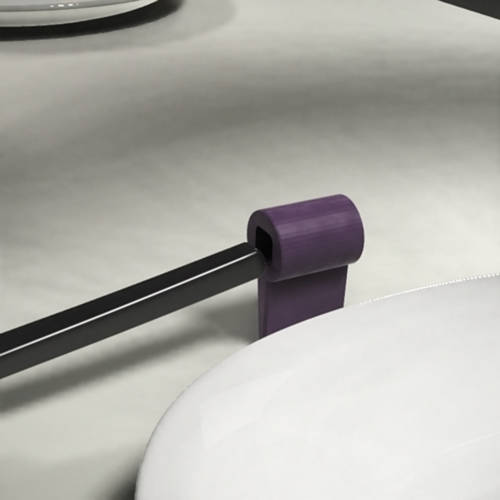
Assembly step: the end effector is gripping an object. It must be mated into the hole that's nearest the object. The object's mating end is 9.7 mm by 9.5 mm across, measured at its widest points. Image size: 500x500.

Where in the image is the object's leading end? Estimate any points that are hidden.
(259, 256)
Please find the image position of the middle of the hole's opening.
(263, 246)
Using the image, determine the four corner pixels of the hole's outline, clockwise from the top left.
(255, 223), (272, 237), (271, 269), (255, 255)
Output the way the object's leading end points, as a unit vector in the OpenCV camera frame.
[0.85, -0.33, 0.41]
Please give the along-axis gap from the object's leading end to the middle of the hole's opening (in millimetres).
2.2 mm
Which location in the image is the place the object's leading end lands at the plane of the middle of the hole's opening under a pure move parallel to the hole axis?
(265, 255)
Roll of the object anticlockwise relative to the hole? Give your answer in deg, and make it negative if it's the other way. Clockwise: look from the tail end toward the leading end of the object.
2
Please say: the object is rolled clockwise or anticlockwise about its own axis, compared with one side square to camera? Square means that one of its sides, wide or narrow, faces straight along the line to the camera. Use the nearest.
Clockwise
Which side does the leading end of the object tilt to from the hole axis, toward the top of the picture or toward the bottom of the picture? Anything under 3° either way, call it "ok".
Up
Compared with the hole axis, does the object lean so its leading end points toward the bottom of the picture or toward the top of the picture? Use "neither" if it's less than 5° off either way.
Up
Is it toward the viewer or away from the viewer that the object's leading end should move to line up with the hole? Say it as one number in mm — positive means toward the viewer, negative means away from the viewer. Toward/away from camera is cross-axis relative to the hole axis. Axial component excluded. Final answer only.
-0.1
